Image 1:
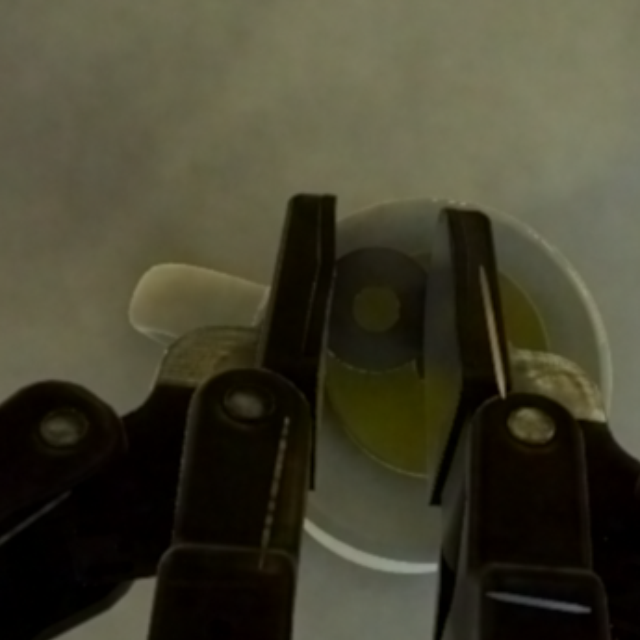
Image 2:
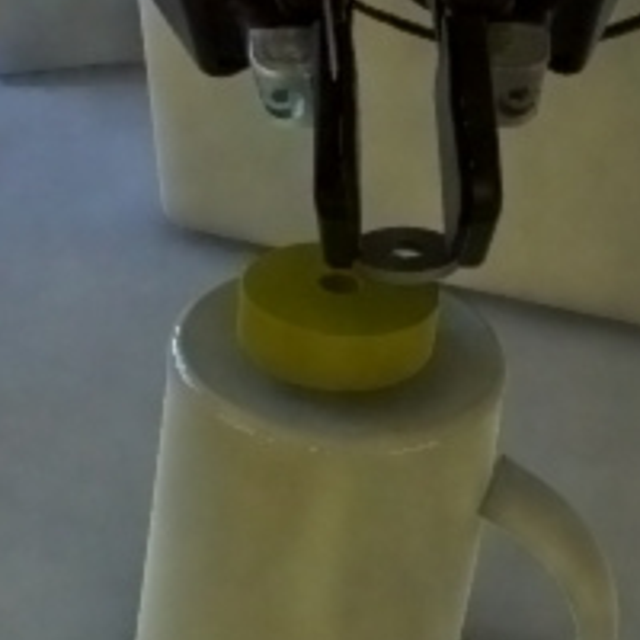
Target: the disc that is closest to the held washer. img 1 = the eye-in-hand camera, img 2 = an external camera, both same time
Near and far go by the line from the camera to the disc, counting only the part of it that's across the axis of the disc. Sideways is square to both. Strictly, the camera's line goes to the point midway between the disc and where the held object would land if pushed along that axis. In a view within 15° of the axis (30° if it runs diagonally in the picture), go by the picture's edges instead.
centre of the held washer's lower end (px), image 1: x=375, y=310
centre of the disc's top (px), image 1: x=438, y=361
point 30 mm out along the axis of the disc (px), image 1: x=451, y=329
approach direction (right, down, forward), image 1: [0.10, 0.24, 0.96]
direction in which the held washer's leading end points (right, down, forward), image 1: [0.02, 0.21, 0.98]
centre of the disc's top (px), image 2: x=340, y=282
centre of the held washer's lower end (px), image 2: x=404, y=259
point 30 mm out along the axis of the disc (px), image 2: x=351, y=119
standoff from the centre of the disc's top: 8.3 mm
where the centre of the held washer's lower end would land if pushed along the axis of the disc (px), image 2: x=399, y=303
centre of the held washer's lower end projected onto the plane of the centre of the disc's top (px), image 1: x=376, y=320
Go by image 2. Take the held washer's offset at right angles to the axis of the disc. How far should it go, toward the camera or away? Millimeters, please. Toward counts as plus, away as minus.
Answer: -5.4 mm
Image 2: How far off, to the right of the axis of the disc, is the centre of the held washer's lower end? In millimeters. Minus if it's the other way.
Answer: +10.7
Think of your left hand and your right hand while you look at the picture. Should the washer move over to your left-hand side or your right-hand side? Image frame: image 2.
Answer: It should move over to the left-hand side.
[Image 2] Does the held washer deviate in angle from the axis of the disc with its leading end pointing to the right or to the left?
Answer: right
